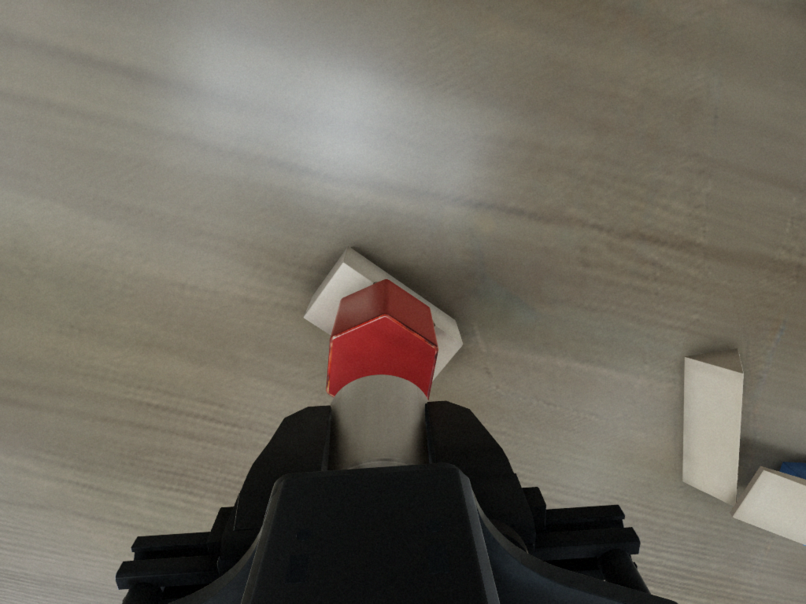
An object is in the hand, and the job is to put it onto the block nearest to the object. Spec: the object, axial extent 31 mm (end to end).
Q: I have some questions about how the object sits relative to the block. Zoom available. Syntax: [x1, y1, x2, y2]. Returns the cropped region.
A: [260, 270, 510, 520]
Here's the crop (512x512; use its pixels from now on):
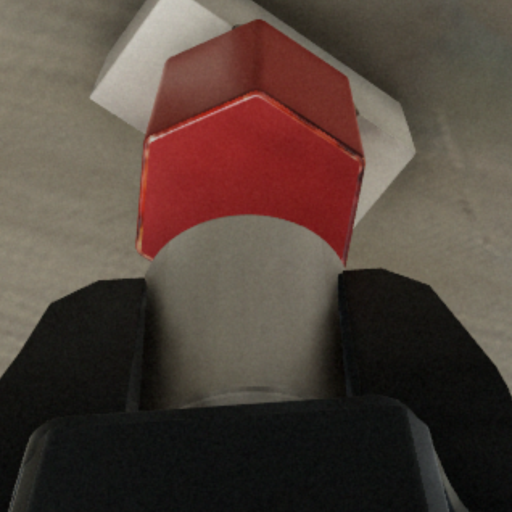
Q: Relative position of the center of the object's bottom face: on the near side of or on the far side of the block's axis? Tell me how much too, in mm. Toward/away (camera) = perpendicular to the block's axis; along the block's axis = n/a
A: Near side, 2.9 mm
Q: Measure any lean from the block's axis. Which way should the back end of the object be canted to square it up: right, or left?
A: It should be canted left.
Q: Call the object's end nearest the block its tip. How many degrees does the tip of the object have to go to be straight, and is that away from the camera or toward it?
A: 12°, away from the camera
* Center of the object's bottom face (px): [246, 292]
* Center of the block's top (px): [249, 207]
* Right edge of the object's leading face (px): [349, 292]
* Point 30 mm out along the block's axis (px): [246, 302]
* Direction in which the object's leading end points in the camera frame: [-0.05, -0.52, 0.85]
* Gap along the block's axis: 31.9 mm
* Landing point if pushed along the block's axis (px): [249, 192]
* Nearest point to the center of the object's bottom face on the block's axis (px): [246, 310]
